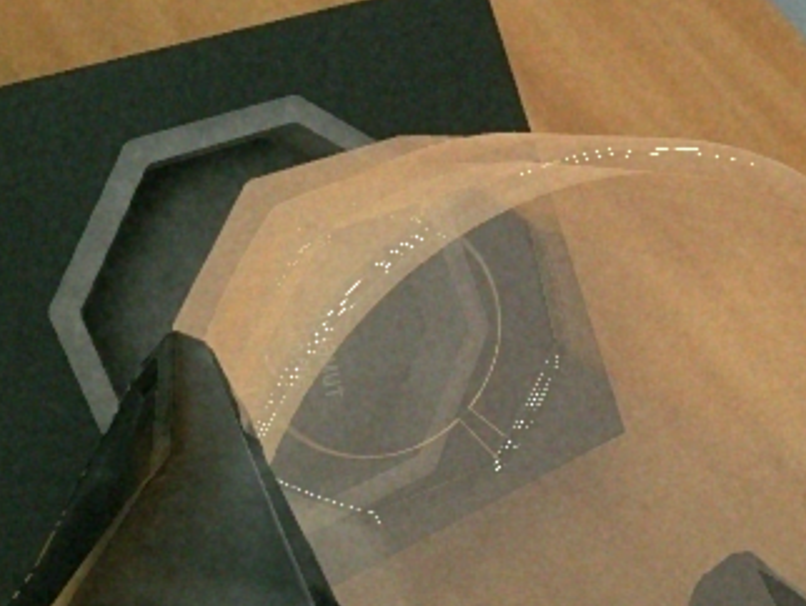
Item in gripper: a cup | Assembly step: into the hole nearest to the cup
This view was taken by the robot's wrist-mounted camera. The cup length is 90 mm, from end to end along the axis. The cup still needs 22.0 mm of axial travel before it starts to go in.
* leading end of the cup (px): [378, 334]
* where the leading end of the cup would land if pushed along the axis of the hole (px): [331, 334]

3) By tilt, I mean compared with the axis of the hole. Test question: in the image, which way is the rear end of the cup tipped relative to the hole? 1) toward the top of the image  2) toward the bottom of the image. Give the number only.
2
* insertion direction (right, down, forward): [-0.55, -0.05, 0.83]

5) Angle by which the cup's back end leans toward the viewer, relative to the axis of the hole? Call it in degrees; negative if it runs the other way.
6
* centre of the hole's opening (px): [293, 320]

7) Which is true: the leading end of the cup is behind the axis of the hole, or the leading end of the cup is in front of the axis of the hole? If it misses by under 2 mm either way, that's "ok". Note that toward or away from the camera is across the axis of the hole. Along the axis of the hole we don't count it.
behind

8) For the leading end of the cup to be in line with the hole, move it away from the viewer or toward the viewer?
toward
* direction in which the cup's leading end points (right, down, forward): [-0.44, -0.31, 0.84]
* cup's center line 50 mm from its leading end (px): [487, 431]
